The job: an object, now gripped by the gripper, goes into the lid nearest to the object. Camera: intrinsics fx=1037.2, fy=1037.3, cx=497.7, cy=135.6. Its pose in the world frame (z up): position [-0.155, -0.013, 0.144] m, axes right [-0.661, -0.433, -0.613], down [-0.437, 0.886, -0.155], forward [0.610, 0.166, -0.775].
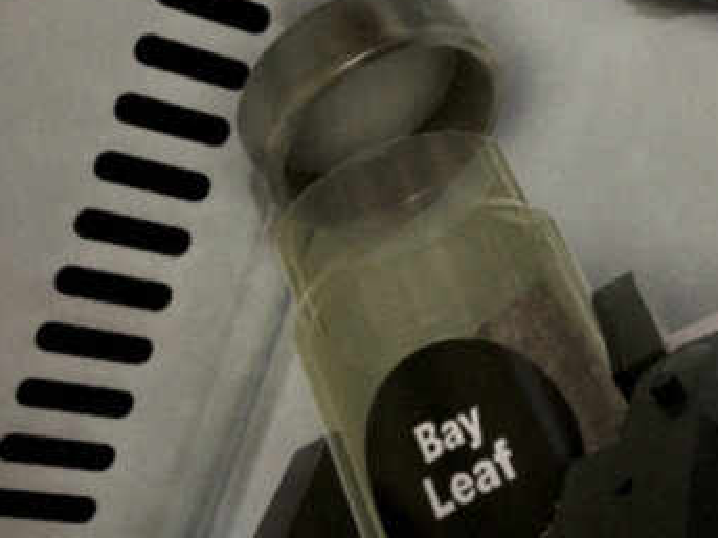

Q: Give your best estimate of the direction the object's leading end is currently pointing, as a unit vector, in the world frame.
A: [0.90, -0.43, 0.00]
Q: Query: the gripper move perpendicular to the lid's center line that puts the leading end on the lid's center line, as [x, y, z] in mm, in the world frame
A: [-1.1, -3.9, -5.1]
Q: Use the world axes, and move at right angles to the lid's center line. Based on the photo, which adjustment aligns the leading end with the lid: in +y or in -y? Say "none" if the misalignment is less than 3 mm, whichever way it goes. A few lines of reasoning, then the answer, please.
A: Move right ≈ 6.0 mm, along [-0.24, -0.83, -0.50]
Move away from the camera ≈ 2.4 mm, along [0.15, 0.48, -0.87]
y: 6.0 × -0.83 + 2.4 × 0.48 = -3.8 mm
=> -y
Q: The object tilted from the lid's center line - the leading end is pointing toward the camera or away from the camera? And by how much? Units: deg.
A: toward, 4°
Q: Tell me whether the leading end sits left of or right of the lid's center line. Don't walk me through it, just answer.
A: left
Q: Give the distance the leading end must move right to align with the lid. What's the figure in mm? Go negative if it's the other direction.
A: 6.0
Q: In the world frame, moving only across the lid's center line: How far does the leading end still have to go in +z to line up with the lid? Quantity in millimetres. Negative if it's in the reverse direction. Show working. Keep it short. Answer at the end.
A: Move right ≈ 6.0 mm, along [-0.24, -0.83, -0.50]
Move away from the camera ≈ 2.4 mm, along [0.15, 0.48, -0.87]
z: 6.0 × -0.5 + 2.4 × -0.87 = -5.1 mm
=> -5.1
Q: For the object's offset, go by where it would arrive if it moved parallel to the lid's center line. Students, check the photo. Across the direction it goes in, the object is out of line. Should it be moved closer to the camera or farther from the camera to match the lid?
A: Farther
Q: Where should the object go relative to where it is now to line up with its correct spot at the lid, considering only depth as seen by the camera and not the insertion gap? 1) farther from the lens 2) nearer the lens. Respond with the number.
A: 1
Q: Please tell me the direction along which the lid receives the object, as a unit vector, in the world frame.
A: [0.96, -0.28, 0.01]
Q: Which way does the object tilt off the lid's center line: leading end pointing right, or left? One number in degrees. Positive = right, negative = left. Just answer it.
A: 8
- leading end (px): (393, 206)
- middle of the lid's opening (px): (393, 139)
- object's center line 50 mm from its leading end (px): (529, 513)
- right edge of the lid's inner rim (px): (491, 74)
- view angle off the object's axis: 62°
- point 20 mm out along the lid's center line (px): (454, 226)
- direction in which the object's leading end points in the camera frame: [-0.41, -0.78, 0.48]
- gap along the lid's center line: 12.4 mm
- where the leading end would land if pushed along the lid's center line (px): (358, 152)
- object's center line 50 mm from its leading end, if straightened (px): (572, 479)
